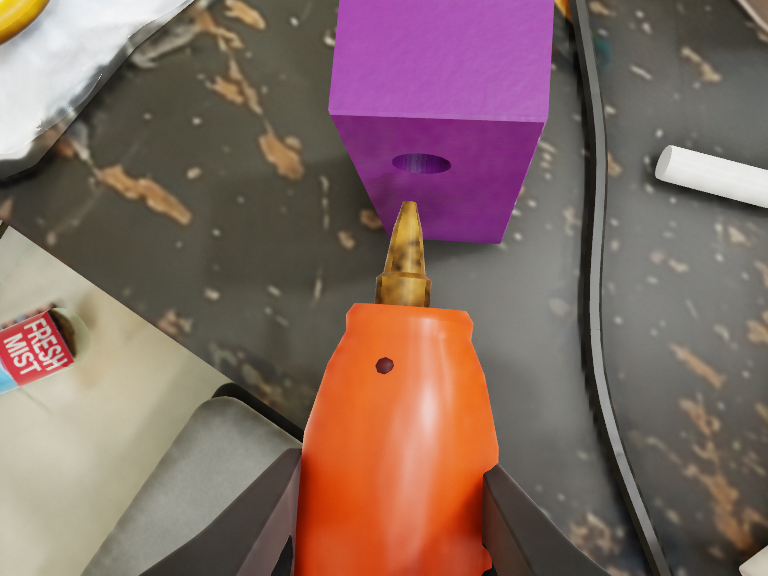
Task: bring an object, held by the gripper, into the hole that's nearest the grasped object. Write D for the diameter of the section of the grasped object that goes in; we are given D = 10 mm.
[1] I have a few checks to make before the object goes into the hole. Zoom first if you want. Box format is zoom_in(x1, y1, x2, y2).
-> zoom_in(300, 110, 610, 420)
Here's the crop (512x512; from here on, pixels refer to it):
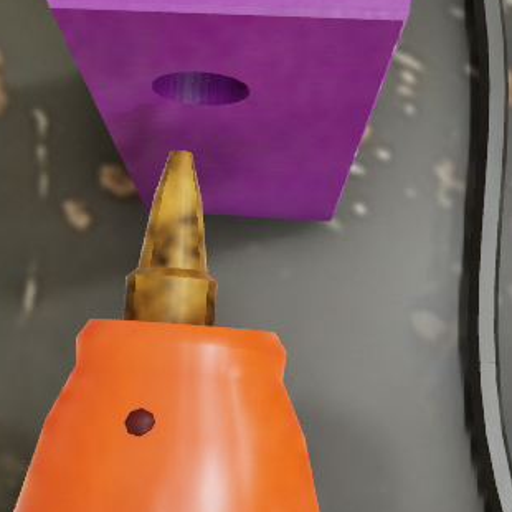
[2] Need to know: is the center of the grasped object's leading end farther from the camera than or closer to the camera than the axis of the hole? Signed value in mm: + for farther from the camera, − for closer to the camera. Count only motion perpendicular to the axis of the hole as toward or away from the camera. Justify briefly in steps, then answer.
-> Leading end at x=181, y=152, hole at x=200, y=89
Gap along the axis ≈ 8.7 mm
Pushed straight in, it lands at x=187, y=76
Its miss has a component of 11.4 px closer to the camera
Scale that way ≈ 3.01 px/mm
Offset = 11.4 / 3.01 = 3.8 mm
Answer: -3.8
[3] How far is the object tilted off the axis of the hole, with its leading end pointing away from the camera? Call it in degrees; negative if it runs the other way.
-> -4
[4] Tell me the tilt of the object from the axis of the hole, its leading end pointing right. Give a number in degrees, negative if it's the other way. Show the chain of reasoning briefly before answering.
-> Leading end at x=181, y=152
30 mm back along its center line: x=160, y=426
If it were straight, that would be at x=158, y=427
The difference has a component of 2.4 px right
At about 9.34 px/mm, that's 2.4 / 9.34 = 0.3 mm
Its back end leans asin(0.3 / 30) = 1° that way, so its leading end points left
Answer: -1
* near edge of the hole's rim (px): x=202, y=72
